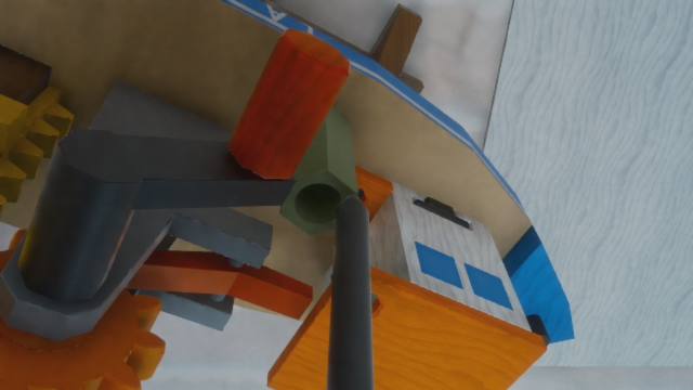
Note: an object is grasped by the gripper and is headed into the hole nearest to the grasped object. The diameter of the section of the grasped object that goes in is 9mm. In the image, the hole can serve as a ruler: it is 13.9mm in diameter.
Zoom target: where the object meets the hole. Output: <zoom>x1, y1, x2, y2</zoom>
<zoom>280, 140, 470, 330</zoom>
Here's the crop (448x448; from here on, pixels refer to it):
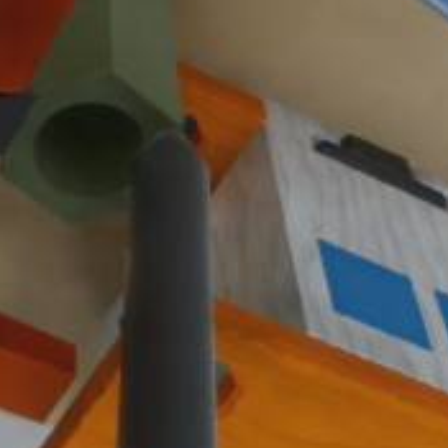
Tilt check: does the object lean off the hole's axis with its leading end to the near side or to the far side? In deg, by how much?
Far side, 1 deg
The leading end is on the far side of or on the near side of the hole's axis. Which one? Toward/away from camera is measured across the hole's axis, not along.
Near side
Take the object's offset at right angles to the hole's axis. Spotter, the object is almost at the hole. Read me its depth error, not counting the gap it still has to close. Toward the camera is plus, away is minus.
+1.6 mm
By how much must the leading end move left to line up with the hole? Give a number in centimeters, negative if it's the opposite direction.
0.97
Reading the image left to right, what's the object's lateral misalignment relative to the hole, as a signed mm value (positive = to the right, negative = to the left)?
+9.7 mm
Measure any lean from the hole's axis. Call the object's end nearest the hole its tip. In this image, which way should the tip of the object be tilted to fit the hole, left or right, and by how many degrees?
Left, 3 degrees
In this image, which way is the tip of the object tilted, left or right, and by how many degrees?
Right, 3 degrees
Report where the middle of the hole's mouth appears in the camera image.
(90, 151)
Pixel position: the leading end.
(170, 143)
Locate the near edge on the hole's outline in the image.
(86, 102)
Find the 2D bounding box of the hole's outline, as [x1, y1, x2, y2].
[32, 102, 147, 197]
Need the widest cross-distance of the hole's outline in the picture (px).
115 px
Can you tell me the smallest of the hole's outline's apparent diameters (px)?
95 px
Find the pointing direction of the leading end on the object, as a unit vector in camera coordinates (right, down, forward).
[0.02, -0.53, 0.85]
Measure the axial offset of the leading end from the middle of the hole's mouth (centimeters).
0.17 cm
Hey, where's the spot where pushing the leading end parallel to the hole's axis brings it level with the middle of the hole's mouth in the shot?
(169, 135)
